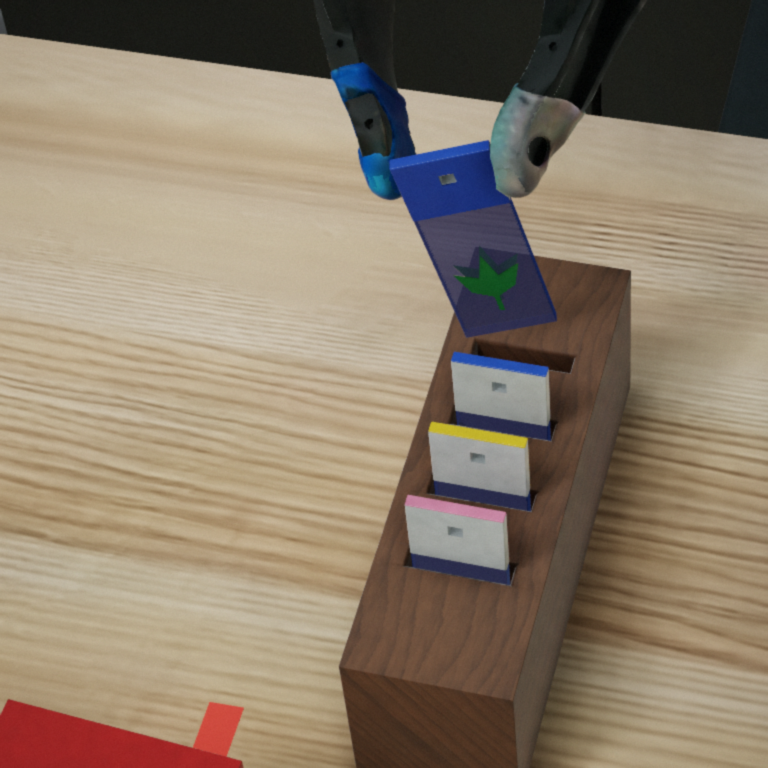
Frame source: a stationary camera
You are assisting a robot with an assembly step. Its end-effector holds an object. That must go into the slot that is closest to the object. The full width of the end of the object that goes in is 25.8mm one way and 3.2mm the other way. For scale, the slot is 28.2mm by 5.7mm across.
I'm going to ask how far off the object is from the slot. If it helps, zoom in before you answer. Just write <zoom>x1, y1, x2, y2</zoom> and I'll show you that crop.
<zoom>290, 80, 660, 450</zoom>
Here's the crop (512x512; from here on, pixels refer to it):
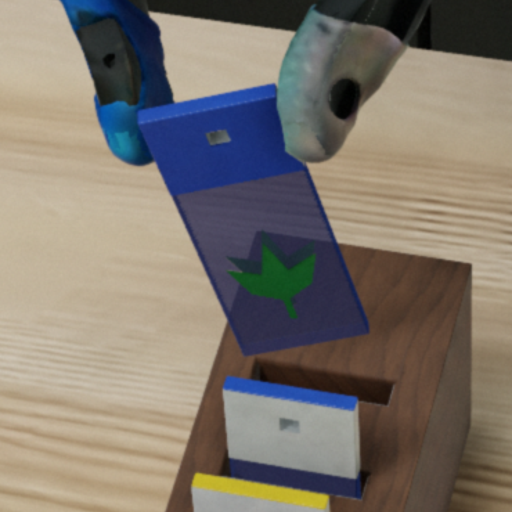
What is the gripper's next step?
Swing the object's top 12° to the right and 3° away from the viewer, pivoting on its leading end. Twist it 16° clockwise, as seen from its top. Shift the object 2.9 mm to the right. Then guide it straight in.
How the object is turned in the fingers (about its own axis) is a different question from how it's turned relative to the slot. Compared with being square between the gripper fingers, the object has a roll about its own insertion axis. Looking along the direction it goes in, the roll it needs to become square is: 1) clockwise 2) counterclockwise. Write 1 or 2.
1
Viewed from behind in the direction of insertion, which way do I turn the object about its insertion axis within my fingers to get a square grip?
Clockwise
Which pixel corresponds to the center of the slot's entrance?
[322, 381]
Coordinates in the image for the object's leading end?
[306, 339]
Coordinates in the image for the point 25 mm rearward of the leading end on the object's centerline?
[275, 266]
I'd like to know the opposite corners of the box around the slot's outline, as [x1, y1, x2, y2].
[249, 358, 396, 405]
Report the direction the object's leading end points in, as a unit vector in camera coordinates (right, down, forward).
[0.28, 0.55, 0.79]
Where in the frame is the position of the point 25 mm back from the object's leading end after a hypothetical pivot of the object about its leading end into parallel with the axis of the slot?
[301, 257]
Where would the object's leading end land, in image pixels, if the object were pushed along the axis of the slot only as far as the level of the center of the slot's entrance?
[308, 381]
